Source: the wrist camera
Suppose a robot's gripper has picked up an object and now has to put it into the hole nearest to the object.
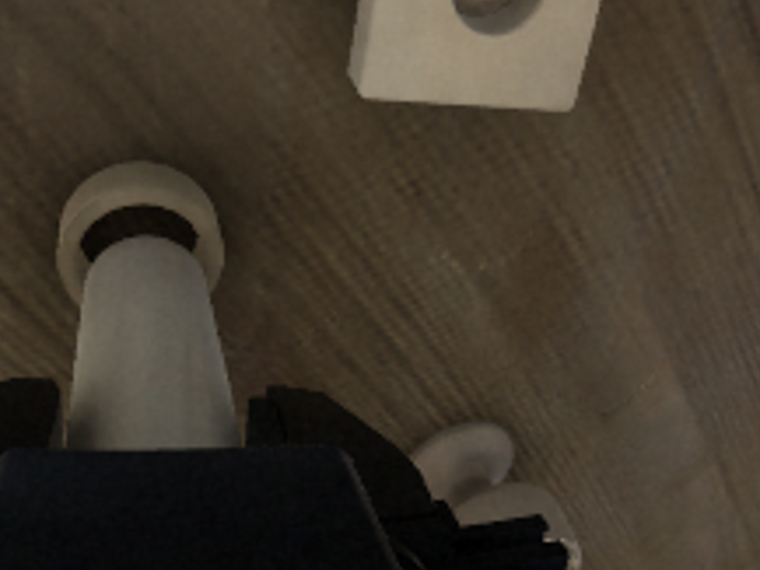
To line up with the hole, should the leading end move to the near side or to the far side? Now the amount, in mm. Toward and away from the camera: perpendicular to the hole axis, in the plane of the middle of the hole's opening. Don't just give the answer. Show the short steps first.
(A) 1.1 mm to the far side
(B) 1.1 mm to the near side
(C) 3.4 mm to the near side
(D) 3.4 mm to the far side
Leading end at (145, 292), hole at (141, 263)
Gap along the axis ≈ 8.1 mm
Pushed straight in, it lands at (143, 274)
Its miss has a component of 11.6 px to the far side
Scale that way ≈ 3.39 px/mm
Offset = 11.6 / 3.39 = 3.4 mm
Answer: C
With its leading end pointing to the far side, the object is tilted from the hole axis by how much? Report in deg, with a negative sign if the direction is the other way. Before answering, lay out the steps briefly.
If it were straight, the object would be seen about 34° from end-on
It's seen about 24° from end-on
Its back end leans 34 - 24 = 10° to the near side, so its leading end points to the far side
Answer: 10
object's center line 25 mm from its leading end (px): (149, 339)
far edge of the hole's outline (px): (145, 316)
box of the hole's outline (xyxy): [75, 205, 206, 316]
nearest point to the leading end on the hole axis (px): (142, 280)
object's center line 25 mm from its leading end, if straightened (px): (150, 355)
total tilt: 10°
